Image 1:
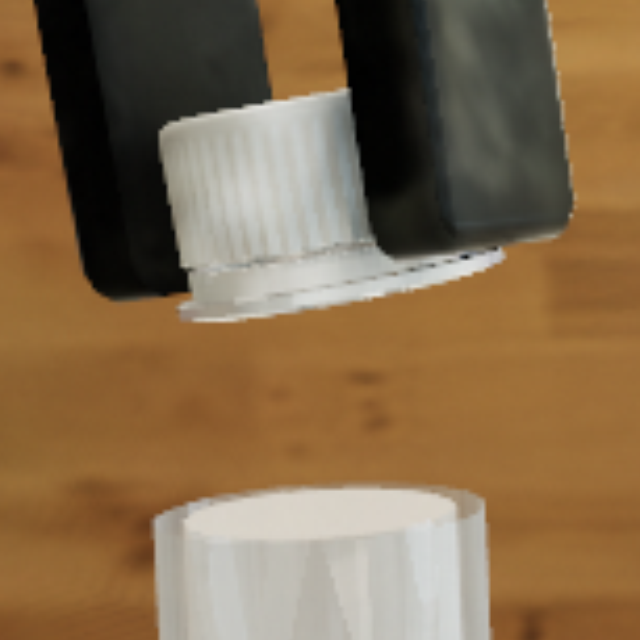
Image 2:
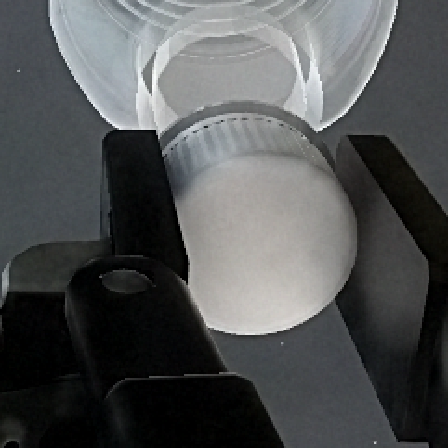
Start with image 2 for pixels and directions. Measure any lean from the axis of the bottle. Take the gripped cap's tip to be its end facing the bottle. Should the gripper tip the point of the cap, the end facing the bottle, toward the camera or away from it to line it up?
Toward the camera
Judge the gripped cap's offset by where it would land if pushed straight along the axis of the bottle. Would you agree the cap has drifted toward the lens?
No
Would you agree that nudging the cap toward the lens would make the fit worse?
No
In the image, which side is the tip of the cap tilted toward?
Left
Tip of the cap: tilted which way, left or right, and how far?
7° to the left
